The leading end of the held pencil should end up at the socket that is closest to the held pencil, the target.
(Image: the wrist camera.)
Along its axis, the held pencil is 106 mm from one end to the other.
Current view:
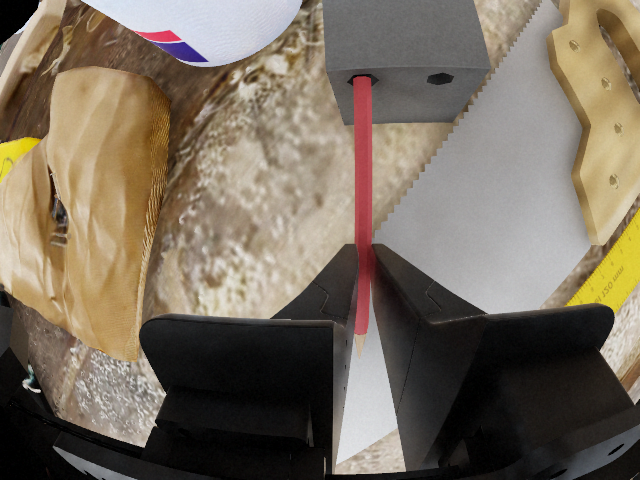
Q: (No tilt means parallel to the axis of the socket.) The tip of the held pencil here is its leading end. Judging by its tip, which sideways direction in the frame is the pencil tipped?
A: Right
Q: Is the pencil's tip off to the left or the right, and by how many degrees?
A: The right, 3°
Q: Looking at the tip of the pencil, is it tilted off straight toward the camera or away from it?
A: Toward
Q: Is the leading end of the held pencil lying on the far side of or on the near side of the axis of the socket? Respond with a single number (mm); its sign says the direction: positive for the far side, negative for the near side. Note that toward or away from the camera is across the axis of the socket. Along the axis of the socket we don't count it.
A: -3.3
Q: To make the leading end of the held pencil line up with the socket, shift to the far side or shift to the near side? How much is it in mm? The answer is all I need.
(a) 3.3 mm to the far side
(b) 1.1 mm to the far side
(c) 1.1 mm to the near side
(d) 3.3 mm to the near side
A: a
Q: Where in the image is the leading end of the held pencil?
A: [362, 78]
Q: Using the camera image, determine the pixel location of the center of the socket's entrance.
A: [363, 81]
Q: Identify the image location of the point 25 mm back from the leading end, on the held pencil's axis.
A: [363, 150]
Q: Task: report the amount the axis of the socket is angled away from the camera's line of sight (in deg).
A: 64°
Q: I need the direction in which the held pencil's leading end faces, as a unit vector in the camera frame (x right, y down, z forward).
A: [-0.01, -0.97, -0.23]
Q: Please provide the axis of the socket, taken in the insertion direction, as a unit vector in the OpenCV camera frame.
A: [-0.04, -1.00, -0.04]
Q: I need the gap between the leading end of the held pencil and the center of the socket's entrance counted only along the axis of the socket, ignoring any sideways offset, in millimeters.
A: 0.6 mm
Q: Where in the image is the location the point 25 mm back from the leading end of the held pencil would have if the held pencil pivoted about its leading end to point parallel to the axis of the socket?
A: [367, 147]
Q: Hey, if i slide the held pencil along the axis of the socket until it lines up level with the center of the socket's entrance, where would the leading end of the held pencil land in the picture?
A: [362, 77]
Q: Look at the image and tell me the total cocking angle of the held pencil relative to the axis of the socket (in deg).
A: 11°
